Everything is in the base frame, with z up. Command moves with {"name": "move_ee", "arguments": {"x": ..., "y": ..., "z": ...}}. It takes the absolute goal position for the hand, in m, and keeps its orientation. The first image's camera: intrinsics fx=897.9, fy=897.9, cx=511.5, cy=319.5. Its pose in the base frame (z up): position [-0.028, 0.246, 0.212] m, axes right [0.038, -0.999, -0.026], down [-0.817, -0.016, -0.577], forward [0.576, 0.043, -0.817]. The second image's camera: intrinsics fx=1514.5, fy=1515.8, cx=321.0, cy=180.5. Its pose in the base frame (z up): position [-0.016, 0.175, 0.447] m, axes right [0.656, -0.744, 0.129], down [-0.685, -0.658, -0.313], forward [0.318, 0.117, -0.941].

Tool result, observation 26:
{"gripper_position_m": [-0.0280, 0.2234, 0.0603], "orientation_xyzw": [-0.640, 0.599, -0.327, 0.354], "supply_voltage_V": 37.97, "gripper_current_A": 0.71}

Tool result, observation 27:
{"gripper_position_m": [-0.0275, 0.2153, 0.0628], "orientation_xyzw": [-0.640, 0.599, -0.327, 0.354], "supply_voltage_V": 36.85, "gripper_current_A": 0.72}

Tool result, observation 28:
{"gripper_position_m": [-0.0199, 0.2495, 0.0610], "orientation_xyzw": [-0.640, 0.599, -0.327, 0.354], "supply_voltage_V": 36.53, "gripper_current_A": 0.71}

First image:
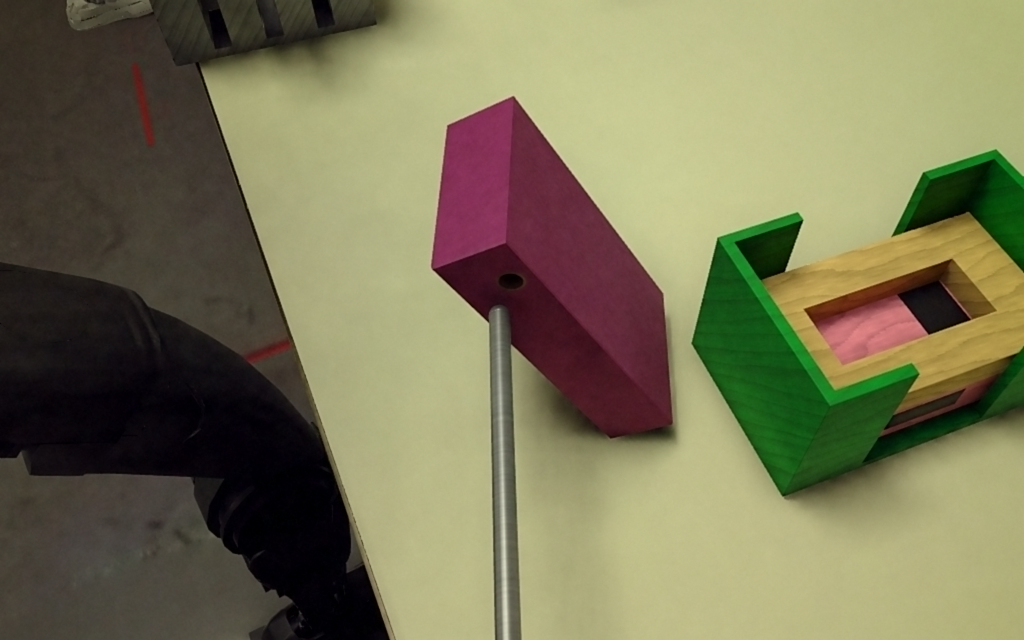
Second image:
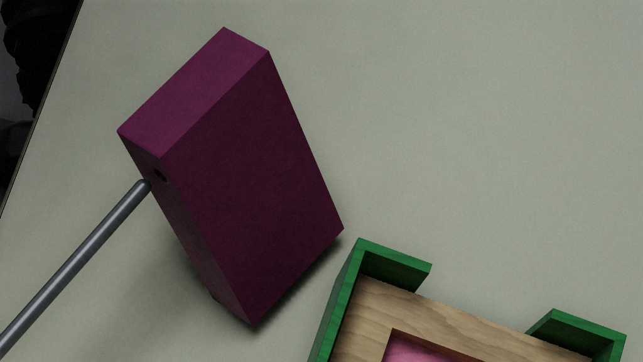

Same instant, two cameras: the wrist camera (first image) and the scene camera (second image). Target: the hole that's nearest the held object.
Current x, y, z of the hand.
[-0.0199, 0.2495, 0.0610]
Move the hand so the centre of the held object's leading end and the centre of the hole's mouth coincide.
{"name": "move_ee", "arguments": {"x": -0.0184, "y": 0.2469, "z": 0.0678}}
